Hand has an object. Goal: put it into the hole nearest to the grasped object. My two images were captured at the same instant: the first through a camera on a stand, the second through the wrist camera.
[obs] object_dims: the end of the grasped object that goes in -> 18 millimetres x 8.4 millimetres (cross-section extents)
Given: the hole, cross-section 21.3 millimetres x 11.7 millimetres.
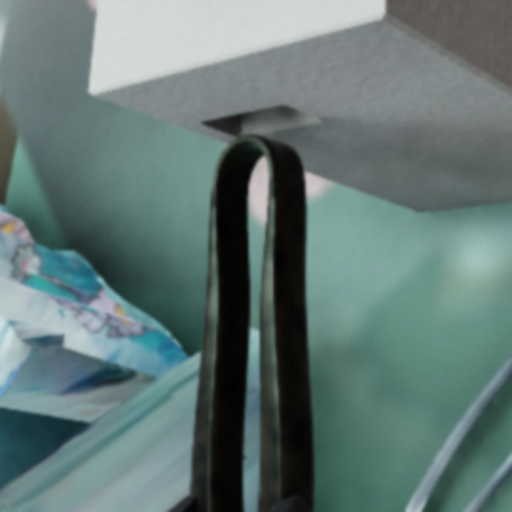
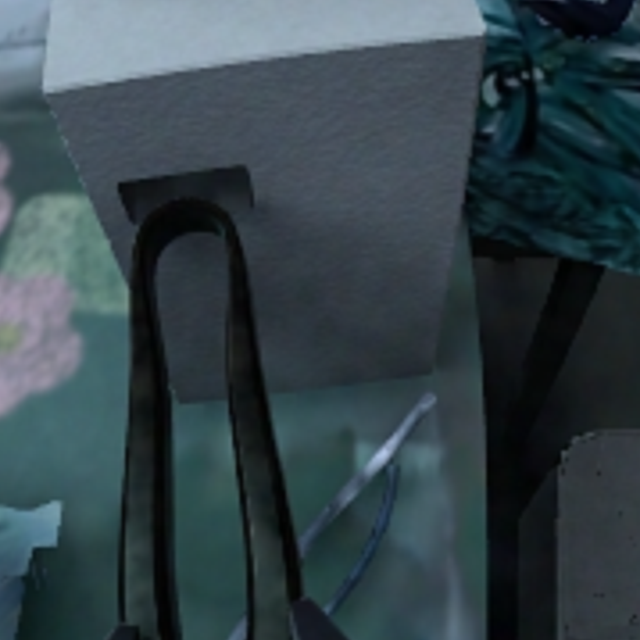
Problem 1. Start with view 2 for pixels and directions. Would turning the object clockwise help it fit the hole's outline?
Yes.

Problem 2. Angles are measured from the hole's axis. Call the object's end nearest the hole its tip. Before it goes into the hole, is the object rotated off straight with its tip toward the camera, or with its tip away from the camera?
It's rotated with its tip toward the camera.

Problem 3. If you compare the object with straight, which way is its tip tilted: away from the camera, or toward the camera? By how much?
Toward the camera, 3 degrees

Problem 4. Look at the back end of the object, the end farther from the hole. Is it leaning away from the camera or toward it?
Away
